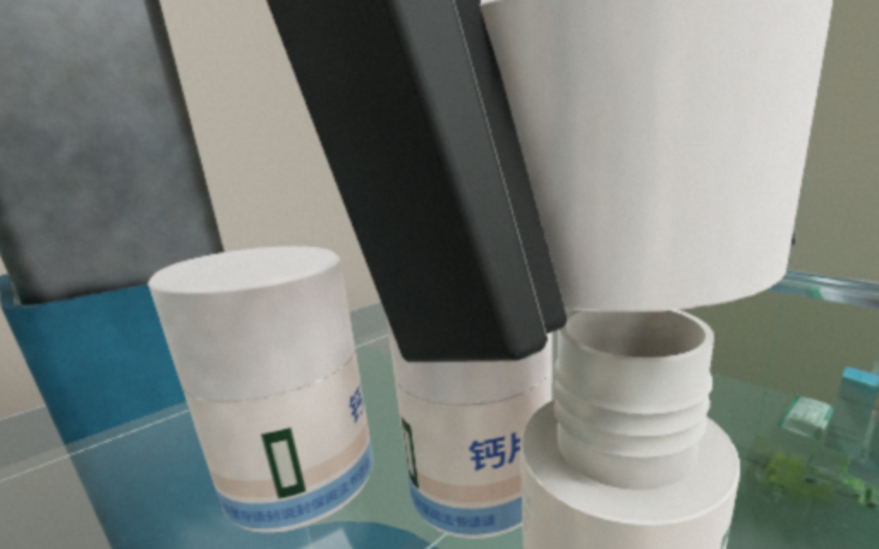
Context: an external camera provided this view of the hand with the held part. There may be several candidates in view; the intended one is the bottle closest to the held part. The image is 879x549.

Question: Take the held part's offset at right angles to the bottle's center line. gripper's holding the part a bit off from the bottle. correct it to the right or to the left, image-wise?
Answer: to the right

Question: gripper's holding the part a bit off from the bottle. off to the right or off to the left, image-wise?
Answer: to the left

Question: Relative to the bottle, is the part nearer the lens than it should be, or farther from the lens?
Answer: Nearer

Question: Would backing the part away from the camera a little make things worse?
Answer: No
